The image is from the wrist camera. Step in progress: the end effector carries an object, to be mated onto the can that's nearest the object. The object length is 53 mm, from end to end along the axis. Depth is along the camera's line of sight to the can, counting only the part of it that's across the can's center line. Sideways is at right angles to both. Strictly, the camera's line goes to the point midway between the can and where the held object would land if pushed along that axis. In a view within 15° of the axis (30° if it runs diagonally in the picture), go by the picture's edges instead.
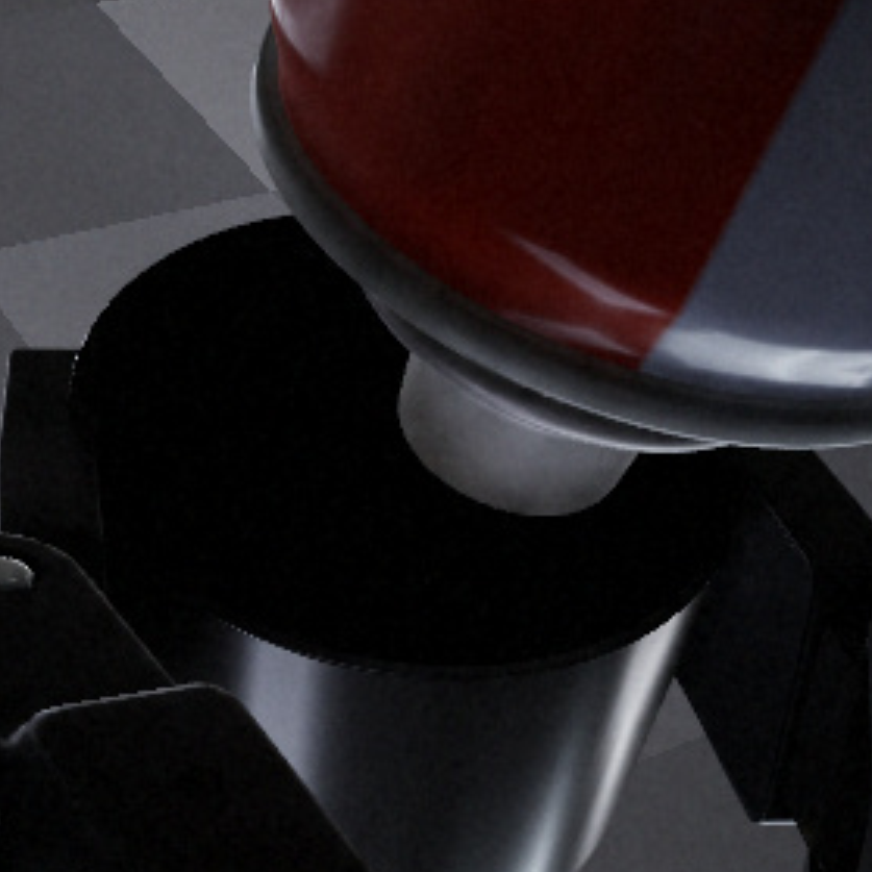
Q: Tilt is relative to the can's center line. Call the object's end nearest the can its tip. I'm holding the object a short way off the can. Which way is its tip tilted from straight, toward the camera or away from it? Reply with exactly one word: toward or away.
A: toward
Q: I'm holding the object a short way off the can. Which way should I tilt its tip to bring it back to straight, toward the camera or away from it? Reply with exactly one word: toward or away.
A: away
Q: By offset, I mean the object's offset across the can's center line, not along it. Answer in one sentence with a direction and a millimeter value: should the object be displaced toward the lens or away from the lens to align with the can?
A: It should be displaced 7.3 mm toward the lens.
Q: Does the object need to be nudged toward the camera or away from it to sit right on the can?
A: Toward it
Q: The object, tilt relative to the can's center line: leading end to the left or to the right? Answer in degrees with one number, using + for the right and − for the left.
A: -7
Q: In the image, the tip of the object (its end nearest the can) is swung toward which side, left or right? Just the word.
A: left
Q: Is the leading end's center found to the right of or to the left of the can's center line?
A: Left
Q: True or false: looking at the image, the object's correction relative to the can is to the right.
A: True
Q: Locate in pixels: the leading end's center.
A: [403, 414]
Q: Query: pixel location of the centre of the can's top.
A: [506, 439]
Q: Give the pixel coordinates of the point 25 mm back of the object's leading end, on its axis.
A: [357, 621]
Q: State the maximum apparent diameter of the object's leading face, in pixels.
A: 683
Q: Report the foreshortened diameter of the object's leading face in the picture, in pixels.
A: 456
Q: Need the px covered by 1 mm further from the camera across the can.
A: 8.6
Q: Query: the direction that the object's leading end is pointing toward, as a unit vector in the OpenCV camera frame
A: [0.03, -0.69, -0.72]
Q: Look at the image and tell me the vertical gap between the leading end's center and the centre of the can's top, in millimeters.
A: 7.3
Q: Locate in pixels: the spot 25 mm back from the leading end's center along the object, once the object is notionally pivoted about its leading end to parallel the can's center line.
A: [316, 621]
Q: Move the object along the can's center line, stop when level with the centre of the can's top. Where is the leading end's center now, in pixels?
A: [432, 344]
